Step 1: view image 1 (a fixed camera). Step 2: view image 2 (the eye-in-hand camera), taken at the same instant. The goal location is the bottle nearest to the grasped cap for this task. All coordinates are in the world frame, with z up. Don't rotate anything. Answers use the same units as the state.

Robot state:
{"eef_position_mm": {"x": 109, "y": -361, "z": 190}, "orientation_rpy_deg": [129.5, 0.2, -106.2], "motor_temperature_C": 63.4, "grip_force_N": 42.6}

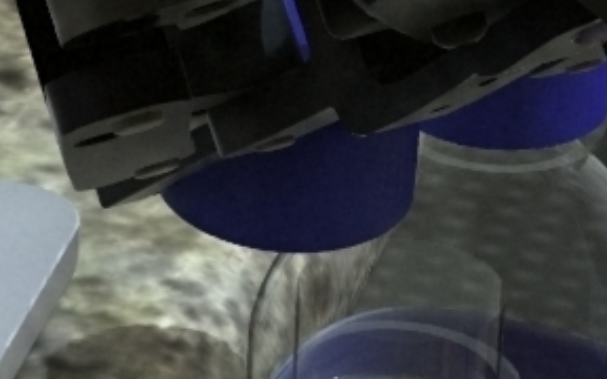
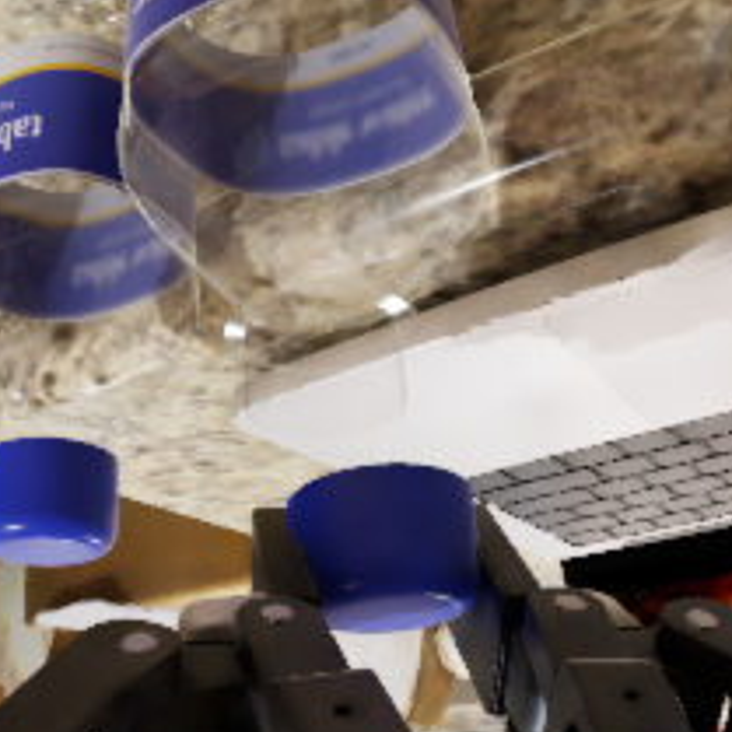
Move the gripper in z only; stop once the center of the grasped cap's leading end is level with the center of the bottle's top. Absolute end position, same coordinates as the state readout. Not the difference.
{"x": 109, "y": -361, "z": 179}

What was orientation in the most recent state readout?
[129.5, 0.2, -106.2]

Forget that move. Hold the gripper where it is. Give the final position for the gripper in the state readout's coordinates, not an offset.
{"x": 109, "y": -361, "z": 190}
